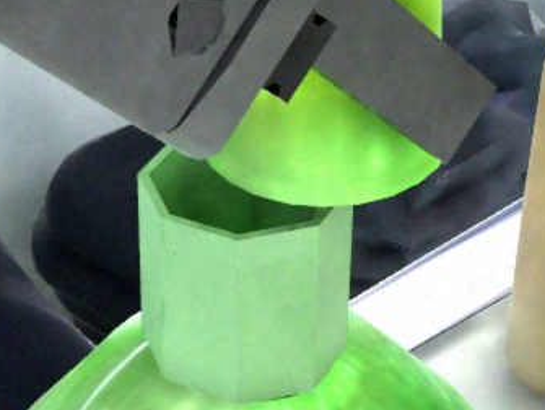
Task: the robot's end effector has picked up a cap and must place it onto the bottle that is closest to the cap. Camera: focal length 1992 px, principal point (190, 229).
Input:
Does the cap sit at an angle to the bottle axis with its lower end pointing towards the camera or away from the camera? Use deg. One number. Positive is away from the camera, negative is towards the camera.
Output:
+4
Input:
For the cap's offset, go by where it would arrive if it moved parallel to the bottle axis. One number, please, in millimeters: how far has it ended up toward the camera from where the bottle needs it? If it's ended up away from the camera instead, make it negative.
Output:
-5.7 mm
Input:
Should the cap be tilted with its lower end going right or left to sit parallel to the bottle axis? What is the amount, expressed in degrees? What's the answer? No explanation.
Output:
left, 4°
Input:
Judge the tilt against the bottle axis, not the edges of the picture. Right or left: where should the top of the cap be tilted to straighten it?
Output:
right
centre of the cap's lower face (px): (325, 130)
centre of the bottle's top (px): (246, 177)
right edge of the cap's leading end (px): (455, 126)
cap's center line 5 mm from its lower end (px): (324, 102)
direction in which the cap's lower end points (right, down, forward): [0.08, 0.78, 0.62]
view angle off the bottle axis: 56°
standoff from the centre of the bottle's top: 4.6 mm
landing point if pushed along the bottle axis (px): (324, 157)
